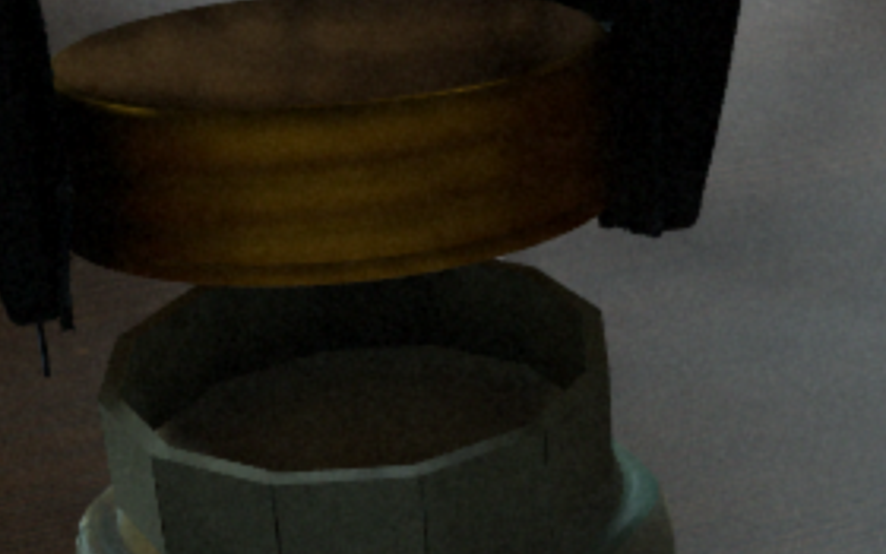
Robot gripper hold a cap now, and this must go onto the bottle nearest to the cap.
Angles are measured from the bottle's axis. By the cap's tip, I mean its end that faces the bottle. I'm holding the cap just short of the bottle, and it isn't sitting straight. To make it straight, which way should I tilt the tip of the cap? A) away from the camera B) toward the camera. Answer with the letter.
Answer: A
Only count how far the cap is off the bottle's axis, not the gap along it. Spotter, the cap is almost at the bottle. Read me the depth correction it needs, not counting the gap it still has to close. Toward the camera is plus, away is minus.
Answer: +12 mm
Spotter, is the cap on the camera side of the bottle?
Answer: No
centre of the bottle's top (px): (358, 353)
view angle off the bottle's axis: 63°
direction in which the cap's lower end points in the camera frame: [0.04, 0.93, 0.36]
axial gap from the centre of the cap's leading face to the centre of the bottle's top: 7 mm
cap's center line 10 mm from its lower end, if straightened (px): (329, 65)
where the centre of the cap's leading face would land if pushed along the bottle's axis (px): (351, 282)
